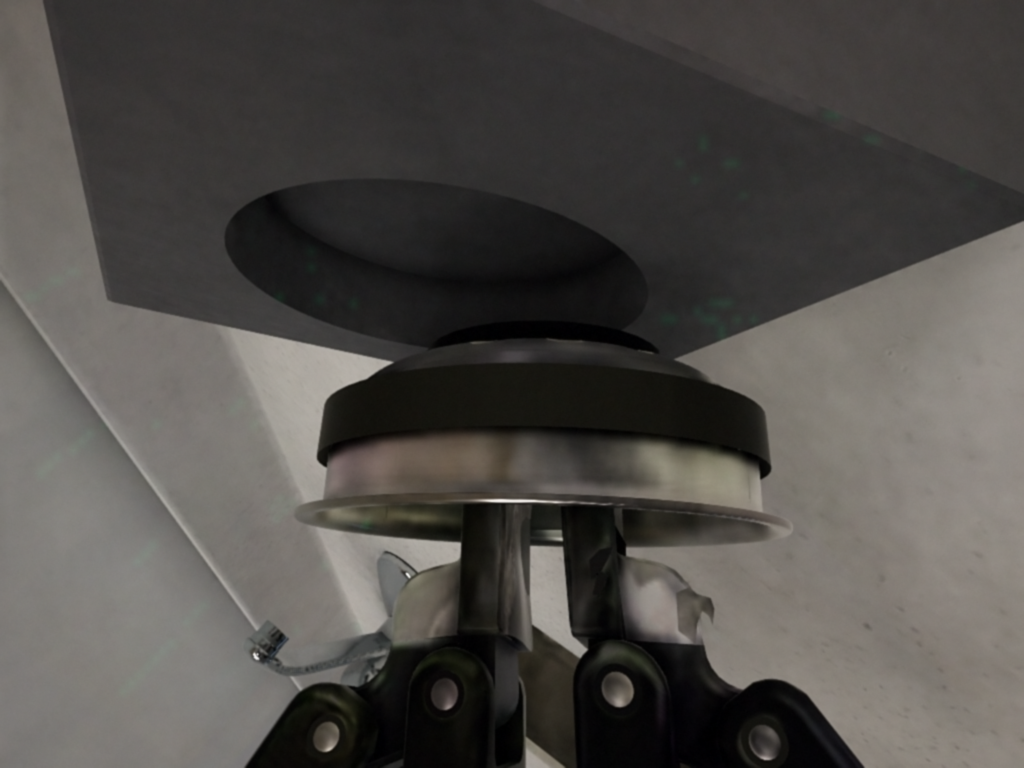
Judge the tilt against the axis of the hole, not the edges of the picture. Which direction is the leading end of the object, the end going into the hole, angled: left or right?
left
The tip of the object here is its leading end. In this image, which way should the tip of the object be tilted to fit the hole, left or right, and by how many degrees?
Right, 4 degrees
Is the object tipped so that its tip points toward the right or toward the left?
Its tip points toward the left.
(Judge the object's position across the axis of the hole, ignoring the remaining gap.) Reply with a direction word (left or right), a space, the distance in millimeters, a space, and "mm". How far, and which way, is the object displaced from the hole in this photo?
right 20.7 mm
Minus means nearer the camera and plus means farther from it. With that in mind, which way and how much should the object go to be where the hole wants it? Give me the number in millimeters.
+5.8 mm
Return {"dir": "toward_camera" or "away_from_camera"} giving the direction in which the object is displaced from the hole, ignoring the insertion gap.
{"dir": "toward_camera"}
